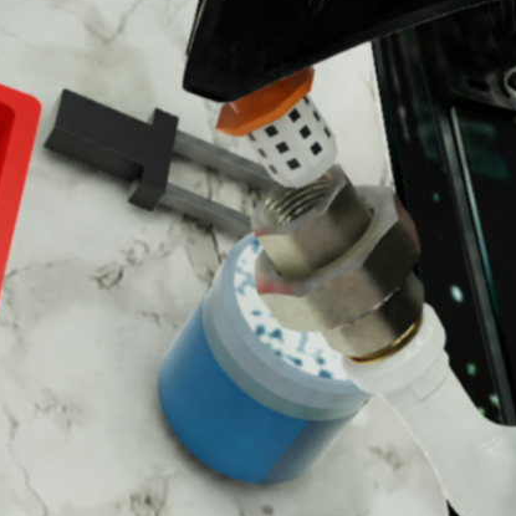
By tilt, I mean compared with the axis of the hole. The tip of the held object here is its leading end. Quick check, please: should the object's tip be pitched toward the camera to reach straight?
No

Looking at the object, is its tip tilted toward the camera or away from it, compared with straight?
toward

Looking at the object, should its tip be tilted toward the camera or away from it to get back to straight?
away

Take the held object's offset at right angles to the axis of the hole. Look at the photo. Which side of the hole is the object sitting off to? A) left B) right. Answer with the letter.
B
